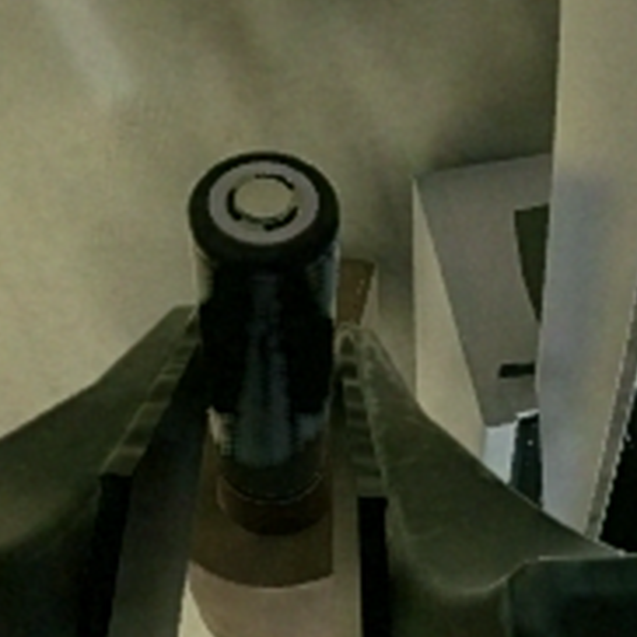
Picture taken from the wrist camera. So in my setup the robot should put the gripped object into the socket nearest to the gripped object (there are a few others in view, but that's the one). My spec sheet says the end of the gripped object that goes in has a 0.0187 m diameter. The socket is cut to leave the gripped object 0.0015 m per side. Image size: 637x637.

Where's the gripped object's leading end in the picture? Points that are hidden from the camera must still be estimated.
(271, 458)
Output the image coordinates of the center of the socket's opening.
(277, 483)
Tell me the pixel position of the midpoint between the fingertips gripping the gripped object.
(269, 311)
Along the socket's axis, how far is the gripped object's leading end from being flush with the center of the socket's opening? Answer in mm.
8.7 mm
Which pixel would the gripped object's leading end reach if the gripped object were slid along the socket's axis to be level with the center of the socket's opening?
(276, 484)
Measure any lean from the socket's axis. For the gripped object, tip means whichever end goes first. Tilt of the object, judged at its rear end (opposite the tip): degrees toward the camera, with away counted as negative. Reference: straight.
6°
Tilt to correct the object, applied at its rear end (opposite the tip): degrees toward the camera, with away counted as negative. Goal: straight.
-6°
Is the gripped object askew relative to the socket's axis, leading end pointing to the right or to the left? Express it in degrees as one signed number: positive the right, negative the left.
-4
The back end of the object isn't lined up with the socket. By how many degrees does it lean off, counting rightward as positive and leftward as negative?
+4°
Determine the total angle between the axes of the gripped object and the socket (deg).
7°
